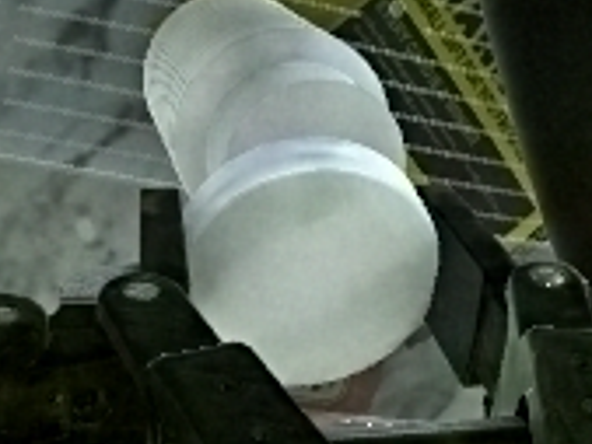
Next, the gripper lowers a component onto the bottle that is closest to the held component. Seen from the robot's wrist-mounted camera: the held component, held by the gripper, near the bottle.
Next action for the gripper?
Tilt the component's tail end 5 degrees right and 9 degrees toward the top of the picture, pivoting on its leading end. Shift the component 11 mm right and 4 mm toward the top of the picture. Then slide it straight on.
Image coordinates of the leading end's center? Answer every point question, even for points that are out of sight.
(300, 250)
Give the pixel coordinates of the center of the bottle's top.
(315, 173)
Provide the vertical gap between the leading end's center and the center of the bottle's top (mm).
28
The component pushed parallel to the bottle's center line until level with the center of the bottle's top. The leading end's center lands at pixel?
(263, 195)
